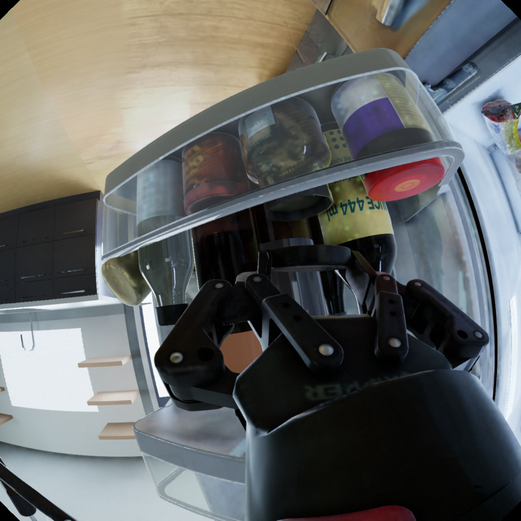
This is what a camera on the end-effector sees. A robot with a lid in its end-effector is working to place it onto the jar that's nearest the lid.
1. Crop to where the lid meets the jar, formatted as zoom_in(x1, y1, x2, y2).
zoom_in(240, 180, 370, 310)
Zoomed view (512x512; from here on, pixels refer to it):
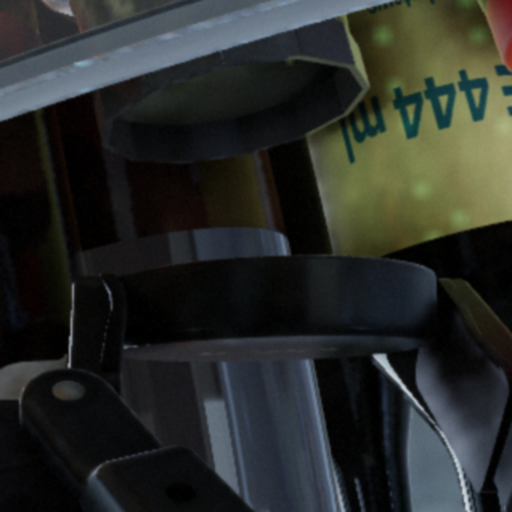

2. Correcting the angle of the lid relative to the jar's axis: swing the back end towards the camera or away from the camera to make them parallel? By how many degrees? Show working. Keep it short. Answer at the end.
If it were straight, the lid would be seen about 81° from end-on
It's seen about 82° from end-on
Its back end leans 82 - 81 = 1° away from the camera, so its leading end points towards the camera
So: 1 degree towards

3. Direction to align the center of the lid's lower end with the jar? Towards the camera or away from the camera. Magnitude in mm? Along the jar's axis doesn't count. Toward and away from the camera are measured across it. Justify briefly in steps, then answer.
Leading end at (269, 283), jar at (235, 117)
Gap along the axis ≈ 33.5 mm
Pushed straight on, it lands at (232, 107)
Its miss has a component of 9.6 px towards the camera
Scale that way ≈ 1.78 px/mm
Offset = 9.6 / 1.78 = 5.4 mm
So: 5.4 mm away

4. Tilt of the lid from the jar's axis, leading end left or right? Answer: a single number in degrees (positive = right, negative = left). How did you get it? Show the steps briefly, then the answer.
Leading end at (269, 283)
10 mm back along its center line: (271, 339)
If it were straight, that would be at (280, 338)
The difference has a component of 8.7 px left
At about 5.67 px/mm, that's 8.7 / 5.67 = 1.5 mm
Its back end leans asin(1.5 / 10) = 9° that way, so its leading end points right
So: 9
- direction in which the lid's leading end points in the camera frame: [-0.01, -0.99, 0.11]
